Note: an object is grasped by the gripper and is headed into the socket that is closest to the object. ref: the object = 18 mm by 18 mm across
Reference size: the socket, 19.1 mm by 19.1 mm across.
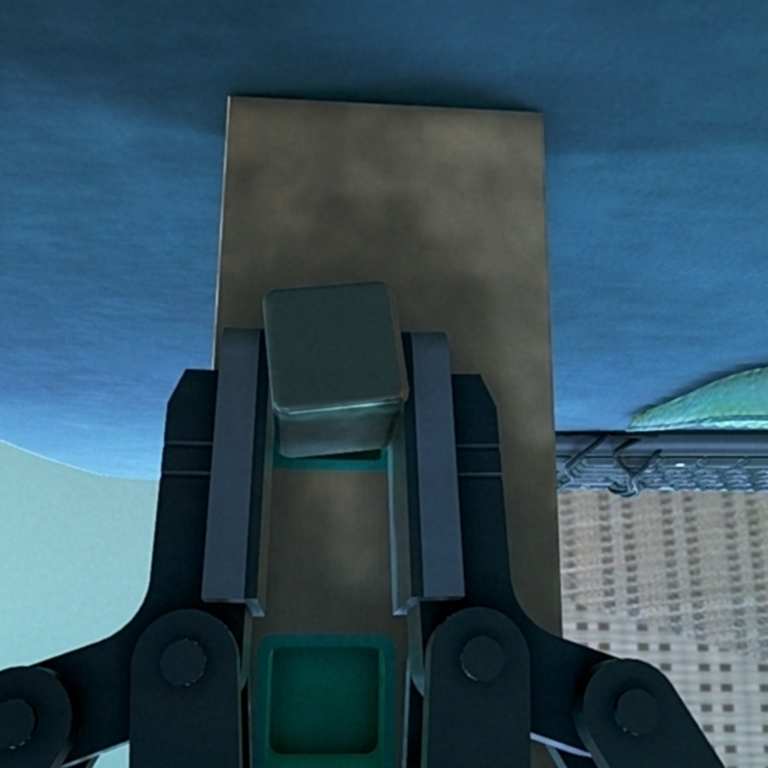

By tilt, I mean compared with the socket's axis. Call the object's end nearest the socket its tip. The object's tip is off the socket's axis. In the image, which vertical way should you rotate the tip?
Up
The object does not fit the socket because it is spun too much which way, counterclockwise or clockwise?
counterclockwise
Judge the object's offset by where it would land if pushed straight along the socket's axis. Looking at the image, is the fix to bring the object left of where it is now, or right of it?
The fix is to bring it right.
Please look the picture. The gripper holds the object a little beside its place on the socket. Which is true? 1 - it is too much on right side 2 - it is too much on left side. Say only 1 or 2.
2
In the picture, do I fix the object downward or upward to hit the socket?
Fix it upward in the picture.
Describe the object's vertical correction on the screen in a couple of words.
Move it up
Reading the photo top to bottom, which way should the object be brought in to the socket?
Toward the top
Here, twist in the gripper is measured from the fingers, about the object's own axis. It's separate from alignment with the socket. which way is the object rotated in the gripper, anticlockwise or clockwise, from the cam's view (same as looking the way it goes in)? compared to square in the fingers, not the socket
anticlockwise
